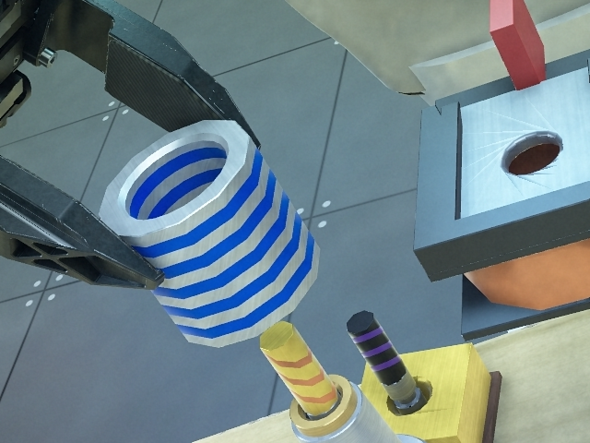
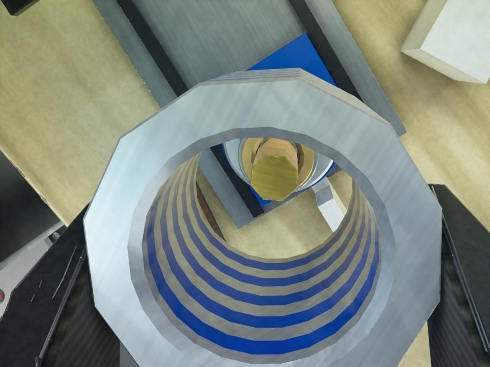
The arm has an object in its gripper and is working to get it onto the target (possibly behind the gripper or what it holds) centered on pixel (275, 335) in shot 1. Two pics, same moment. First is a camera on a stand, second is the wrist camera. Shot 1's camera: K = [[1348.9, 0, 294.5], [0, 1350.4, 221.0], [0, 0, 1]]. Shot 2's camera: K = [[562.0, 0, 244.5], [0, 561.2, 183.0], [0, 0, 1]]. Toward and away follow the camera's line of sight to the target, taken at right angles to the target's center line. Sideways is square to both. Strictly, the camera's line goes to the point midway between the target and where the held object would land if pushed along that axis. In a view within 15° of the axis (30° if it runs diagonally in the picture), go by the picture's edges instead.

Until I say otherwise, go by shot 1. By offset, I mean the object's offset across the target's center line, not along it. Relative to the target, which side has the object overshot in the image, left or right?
Right
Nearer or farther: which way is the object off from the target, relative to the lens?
Nearer
